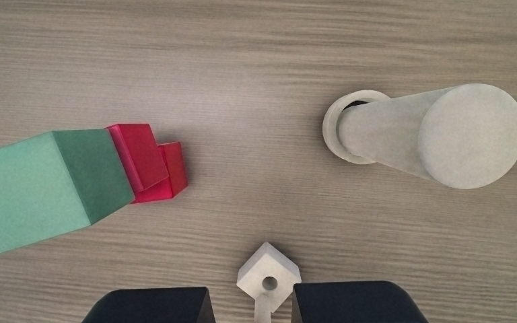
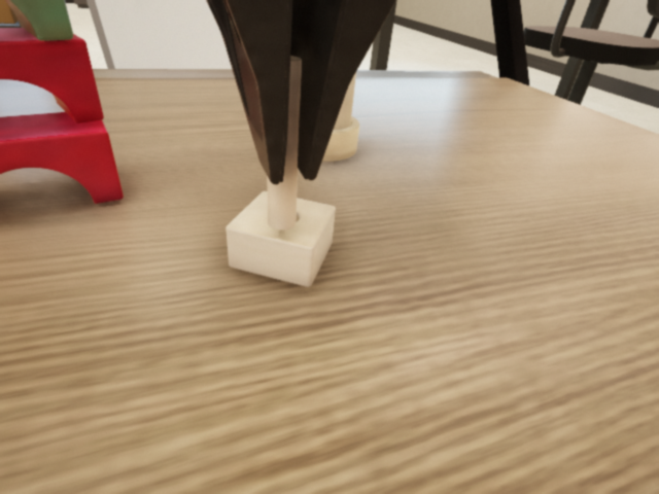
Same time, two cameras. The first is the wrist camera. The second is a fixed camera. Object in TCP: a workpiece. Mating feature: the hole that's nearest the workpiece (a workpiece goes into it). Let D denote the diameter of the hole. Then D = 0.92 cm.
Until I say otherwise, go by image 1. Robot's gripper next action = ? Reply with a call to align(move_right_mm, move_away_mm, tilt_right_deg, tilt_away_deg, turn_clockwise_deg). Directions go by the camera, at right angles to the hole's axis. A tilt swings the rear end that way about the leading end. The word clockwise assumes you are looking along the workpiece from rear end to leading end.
align(4.7, -9.4, -1, 2, 0)
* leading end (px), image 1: (262, 301)
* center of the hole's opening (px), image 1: (269, 284)
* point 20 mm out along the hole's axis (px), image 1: (270, 306)
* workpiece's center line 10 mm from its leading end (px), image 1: (262, 312)
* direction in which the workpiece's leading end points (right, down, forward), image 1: [0.01, -0.10, 0.99]
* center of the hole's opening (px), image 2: (285, 215)
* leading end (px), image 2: (281, 223)
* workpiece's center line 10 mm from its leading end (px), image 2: (282, 195)
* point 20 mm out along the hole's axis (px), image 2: (287, 161)
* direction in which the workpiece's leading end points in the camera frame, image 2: [-0.08, 0.84, 0.53]
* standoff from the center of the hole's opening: 3.2 mm
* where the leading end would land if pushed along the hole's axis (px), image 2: (281, 232)
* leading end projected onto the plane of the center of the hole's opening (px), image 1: (262, 297)
